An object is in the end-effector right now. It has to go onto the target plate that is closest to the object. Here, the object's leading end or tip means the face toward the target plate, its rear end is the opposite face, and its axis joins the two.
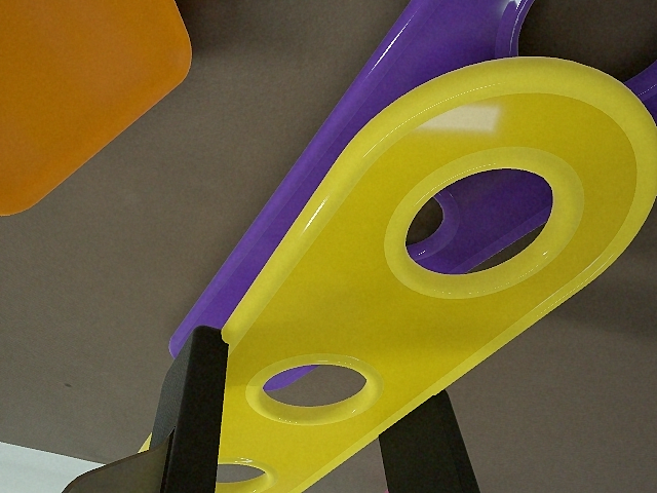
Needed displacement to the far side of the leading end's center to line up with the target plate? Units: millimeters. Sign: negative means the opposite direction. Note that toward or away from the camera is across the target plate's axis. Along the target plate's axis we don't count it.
1

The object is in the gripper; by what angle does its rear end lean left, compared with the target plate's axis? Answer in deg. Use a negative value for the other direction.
-12

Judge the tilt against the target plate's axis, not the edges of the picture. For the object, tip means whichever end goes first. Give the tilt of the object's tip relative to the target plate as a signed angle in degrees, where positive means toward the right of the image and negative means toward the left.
-12°

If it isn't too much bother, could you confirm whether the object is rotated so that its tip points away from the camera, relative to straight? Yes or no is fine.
Yes

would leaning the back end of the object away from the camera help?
yes

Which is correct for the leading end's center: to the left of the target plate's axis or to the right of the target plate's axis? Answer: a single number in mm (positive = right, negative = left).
0
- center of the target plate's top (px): (333, 275)
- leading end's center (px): (314, 378)
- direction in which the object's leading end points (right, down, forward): [-0.08, -0.67, 0.73]

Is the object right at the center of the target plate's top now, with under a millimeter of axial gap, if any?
no
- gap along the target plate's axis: 30 mm
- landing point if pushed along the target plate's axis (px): (332, 274)
